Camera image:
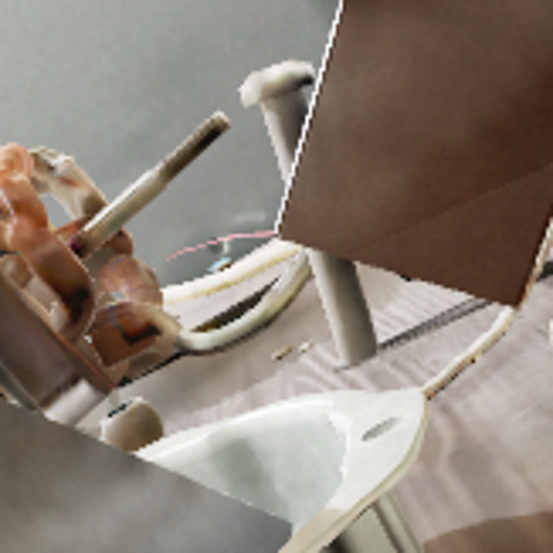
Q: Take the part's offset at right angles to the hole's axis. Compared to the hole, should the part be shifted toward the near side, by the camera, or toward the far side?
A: Toward the near side, 2.4 mm.

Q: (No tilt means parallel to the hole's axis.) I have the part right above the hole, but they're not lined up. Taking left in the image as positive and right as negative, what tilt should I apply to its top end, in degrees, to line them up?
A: 12°

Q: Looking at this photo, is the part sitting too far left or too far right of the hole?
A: It's sitting too far right.

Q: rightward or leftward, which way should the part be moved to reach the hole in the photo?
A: leftward

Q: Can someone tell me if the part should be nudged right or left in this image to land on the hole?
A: It should be nudged left.
